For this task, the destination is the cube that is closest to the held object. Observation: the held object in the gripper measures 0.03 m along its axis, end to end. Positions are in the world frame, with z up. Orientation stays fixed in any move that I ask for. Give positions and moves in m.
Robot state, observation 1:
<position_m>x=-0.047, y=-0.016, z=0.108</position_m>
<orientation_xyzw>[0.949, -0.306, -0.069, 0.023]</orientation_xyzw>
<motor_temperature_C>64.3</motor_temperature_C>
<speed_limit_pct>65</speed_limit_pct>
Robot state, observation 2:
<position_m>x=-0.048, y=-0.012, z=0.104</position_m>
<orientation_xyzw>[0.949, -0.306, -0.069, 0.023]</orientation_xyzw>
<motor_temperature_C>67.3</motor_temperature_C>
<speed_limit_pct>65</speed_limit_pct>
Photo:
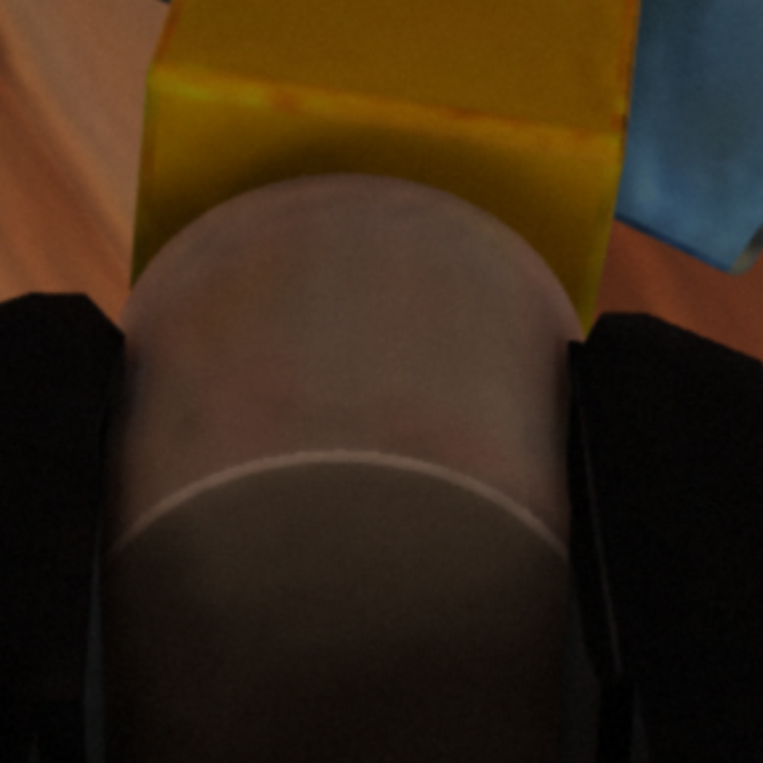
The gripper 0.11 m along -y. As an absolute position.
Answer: x=-0.048, y=-0.122, z=0.104

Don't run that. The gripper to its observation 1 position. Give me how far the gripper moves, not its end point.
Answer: x=0.001, y=-0.004, z=0.004

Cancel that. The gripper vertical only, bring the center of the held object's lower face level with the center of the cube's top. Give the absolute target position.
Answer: x=-0.048, y=-0.012, z=0.096
